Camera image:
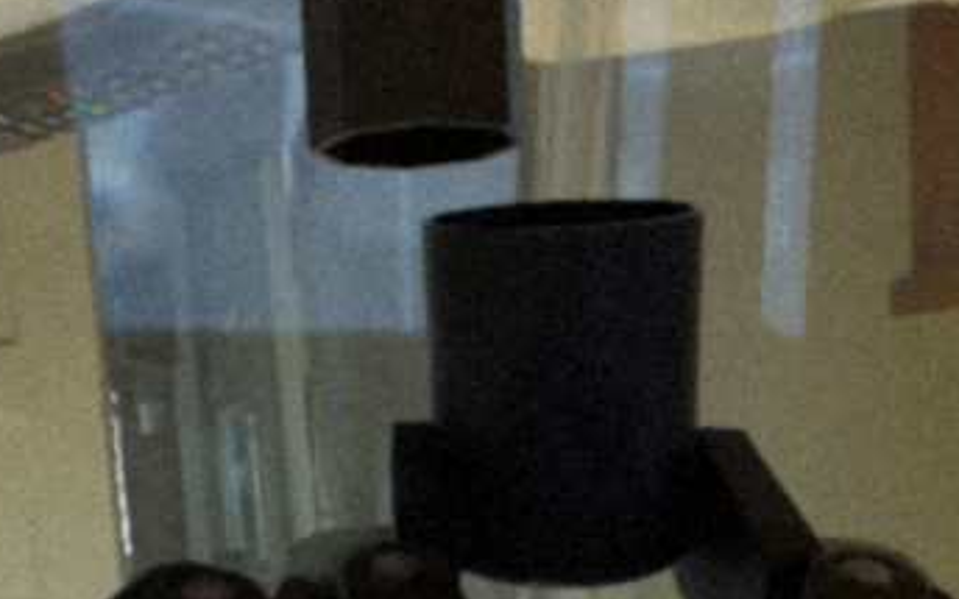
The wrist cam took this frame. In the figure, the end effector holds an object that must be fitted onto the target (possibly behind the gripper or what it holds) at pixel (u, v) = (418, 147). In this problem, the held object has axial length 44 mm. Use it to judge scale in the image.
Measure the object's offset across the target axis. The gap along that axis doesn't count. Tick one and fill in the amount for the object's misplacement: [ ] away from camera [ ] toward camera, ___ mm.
Toward camera, 11 mm

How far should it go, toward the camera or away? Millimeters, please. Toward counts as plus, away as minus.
-11 mm

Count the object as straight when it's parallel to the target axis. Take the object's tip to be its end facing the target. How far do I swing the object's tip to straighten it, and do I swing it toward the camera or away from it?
14°, away from the camera

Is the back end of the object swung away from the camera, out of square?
Yes

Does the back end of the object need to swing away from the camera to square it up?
No

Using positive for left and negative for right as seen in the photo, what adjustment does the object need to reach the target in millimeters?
+18 mm
